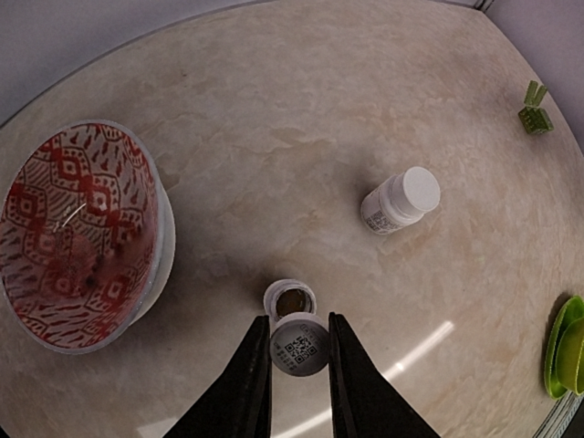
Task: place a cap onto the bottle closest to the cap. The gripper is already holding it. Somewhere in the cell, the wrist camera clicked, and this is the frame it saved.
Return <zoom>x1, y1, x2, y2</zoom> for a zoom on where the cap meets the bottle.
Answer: <zoom>210, 240, 390, 420</zoom>
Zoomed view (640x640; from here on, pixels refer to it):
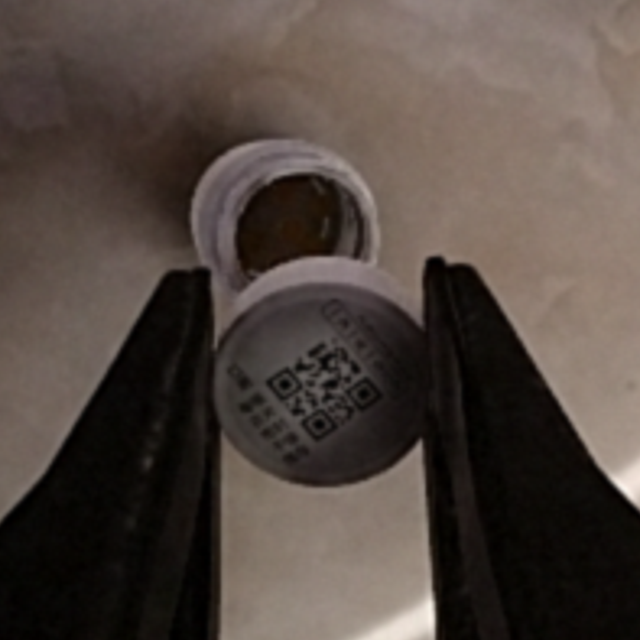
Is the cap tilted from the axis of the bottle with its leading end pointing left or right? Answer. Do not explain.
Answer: Right
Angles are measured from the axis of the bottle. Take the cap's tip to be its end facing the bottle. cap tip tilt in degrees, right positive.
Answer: 10
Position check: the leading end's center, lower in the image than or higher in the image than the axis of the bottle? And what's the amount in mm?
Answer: Lower, 12.8 mm
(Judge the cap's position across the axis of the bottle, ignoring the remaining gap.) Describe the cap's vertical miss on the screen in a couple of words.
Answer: Too far down
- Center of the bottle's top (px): (304, 241)
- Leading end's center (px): (325, 358)
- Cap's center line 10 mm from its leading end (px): (324, 385)
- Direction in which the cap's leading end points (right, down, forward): [0.05, 0.15, 0.99]
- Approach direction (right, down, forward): [-0.14, 0.24, 0.96]
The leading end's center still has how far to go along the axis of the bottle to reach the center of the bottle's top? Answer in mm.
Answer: Unclear from nearly end-on: about 10 to 25 mm. A side view would settle it.
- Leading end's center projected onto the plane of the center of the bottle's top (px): (302, 328)
